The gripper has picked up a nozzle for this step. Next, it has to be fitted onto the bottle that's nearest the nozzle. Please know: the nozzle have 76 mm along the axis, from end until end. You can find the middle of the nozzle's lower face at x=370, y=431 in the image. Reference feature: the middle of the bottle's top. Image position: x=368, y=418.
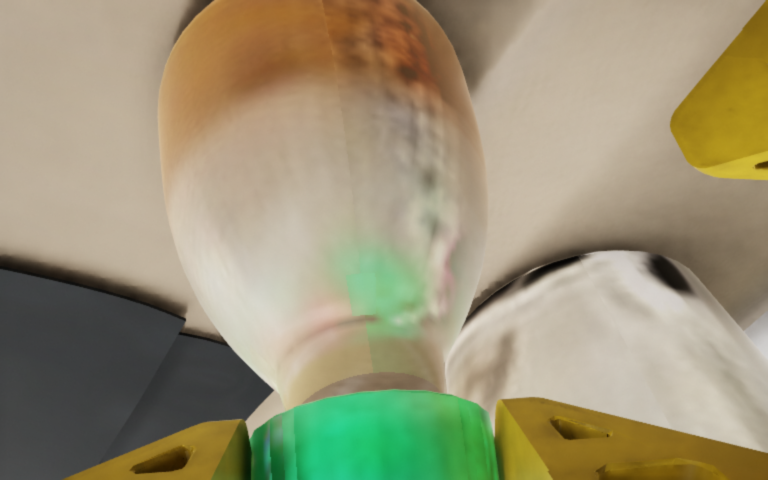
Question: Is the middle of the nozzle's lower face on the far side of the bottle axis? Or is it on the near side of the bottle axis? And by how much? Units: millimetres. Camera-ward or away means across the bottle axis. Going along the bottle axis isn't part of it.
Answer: near side, 14.7 mm
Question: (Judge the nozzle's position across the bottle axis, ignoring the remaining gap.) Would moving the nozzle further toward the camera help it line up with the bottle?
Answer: No
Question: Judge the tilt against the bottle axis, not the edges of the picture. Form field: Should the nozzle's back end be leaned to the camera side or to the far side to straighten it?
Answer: The back end should be leaned 12.5° to the camera side.
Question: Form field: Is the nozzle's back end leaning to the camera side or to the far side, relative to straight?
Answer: The back end leans 12.5° to the far side.
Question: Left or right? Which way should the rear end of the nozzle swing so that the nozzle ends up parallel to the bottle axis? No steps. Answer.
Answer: right
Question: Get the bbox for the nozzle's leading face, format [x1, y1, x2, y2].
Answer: [248, 386, 490, 466]
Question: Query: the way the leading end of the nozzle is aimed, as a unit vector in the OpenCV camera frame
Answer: [-0.10, -0.85, 0.52]
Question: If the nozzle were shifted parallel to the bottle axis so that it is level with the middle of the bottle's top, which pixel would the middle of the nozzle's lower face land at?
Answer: x=358, y=364
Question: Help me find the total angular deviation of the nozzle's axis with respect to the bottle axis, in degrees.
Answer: 13.3°
